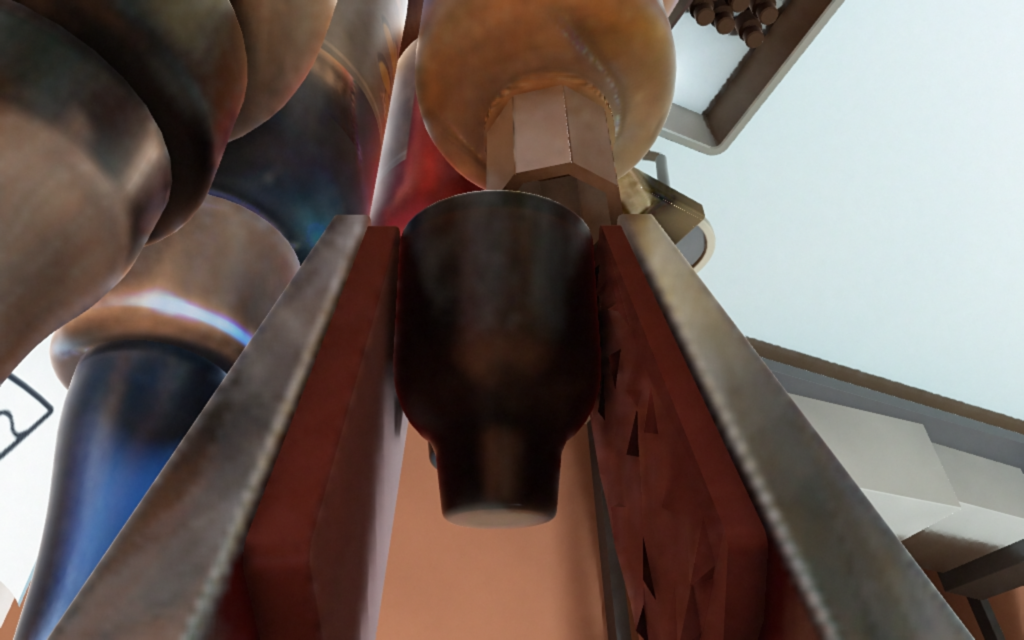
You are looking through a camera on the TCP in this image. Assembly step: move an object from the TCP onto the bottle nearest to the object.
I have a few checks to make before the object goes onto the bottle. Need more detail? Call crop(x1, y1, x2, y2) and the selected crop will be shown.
crop(200, 50, 790, 640)
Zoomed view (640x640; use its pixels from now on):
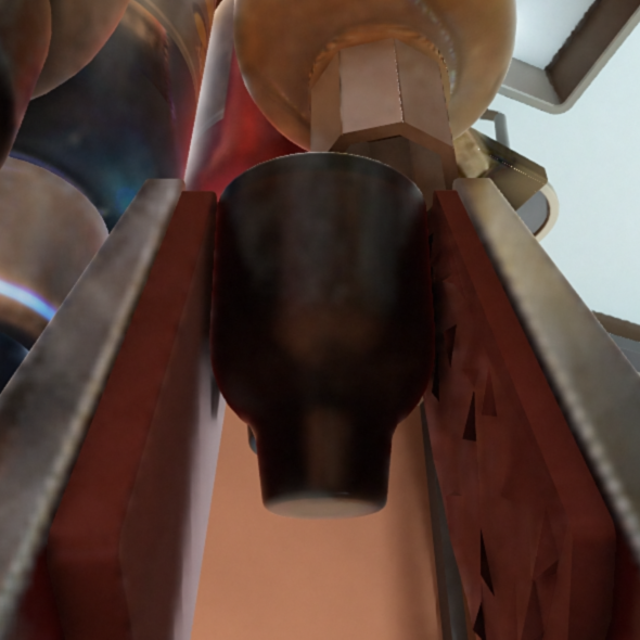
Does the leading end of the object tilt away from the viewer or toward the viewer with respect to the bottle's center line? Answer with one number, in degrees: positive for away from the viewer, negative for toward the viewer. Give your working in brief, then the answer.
Leading end at (321, 213)
20 mm back along its center line: (323, 420)
If it were straight, that would be at (322, 393)
The difference has a component of 33.6 px away from the viewer
At about 6.93 px/mm, that's 33.6 / 6.93 = 4.8 mm
Its tail end leans asin(4.8 / 20) = 14° that way, so its leading end points toward the viewer
=> -14
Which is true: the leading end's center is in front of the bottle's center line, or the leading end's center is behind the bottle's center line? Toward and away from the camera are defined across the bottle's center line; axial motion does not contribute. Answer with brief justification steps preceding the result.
Leading end at (321, 213), bottle at (386, 184)
Gap along the axis ≈ 4.7 mm
Pushed straight on, it lands at (321, 180)
Its miss has a component of 6.9 px toward the viewer
Scale that way ≈ 7.83 px/mm
Offset = 6.9 / 7.83 = 0.9 mm
=> In front
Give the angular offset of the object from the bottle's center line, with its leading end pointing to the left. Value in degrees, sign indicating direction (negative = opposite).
-1
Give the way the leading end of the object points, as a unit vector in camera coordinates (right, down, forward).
[-0.01, -0.89, 0.45]
